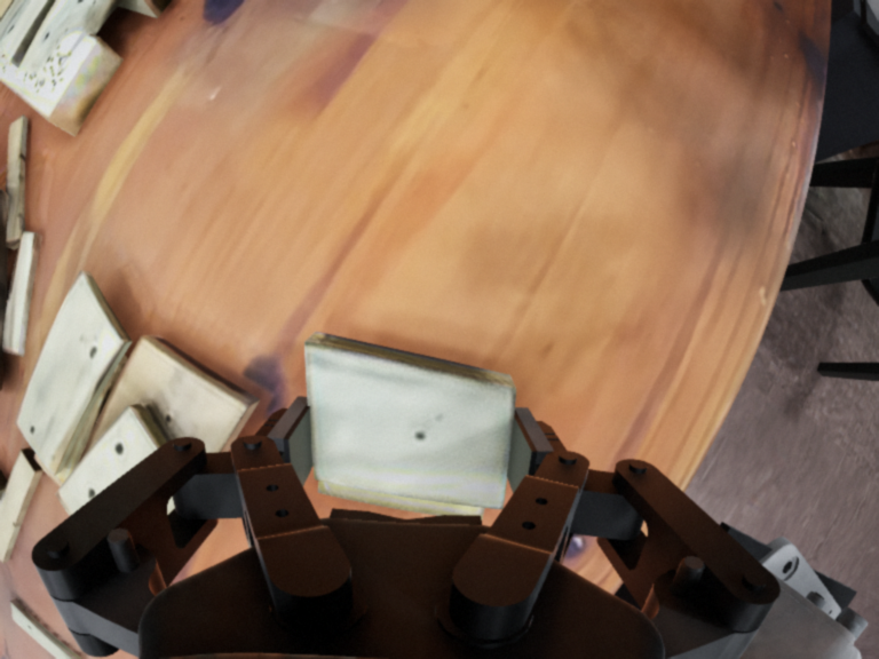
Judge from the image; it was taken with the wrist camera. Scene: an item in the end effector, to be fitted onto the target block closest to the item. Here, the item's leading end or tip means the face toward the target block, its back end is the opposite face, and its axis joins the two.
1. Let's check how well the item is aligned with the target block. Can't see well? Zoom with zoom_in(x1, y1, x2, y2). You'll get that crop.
zoom_in(270, 200, 710, 640)
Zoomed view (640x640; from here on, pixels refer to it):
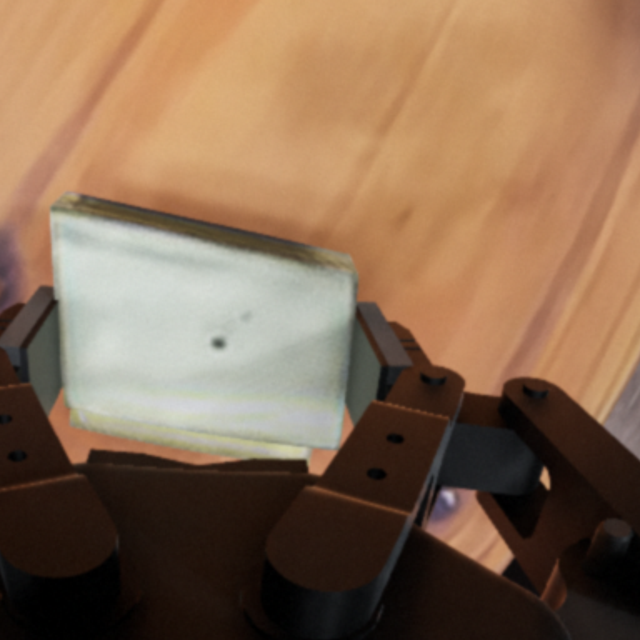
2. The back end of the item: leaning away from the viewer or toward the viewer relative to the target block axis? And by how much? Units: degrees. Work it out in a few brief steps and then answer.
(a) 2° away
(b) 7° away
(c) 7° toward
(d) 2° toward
Leading end at (205, 316)
10 mm back along its center line: (204, 331)
If it were straight, that would be at (203, 326)
The difference has a component of 5.1 px away from the viewer
At about 4.25 px/mm, that's 5.1 / 4.25 = 1.2 mm
Its back end leans asin(1.2 / 10) = 7° that way, so its leading end points toward the viewer
Final answer: b
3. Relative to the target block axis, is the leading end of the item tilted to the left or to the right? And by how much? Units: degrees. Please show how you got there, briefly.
Leading end at (205, 316)
10 mm back along its center line: (204, 331)
If it were straight, that would be at (203, 326)
The difference has a component of 1.2 px to the right
At about 4.42 px/mm, that's 1.2 / 4.42 = 0.3 mm
Its back end leans asin(0.3 / 10) = 2° that way, so its leading end points to the left
Final answer: Left, 2°
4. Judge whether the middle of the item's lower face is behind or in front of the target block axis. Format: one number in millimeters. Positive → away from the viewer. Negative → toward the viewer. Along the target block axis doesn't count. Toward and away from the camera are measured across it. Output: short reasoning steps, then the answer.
Leading end at (205, 316), target block at (199, 383)
Gap along the axis ≈ 7.1 mm
Pushed straight on, it lands at (206, 310)
Its miss has a component of 73.9 px toward the viewer
Scale that way ≈ 3.72 px/mm
Offset = 73.9 / 3.72 = 19.9 mm
Final answer: -19.9
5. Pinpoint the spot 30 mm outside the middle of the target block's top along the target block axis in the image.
(194, 429)
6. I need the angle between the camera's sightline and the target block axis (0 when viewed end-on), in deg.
20°
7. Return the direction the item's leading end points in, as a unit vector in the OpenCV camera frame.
[-0.04, -0.15, 0.99]
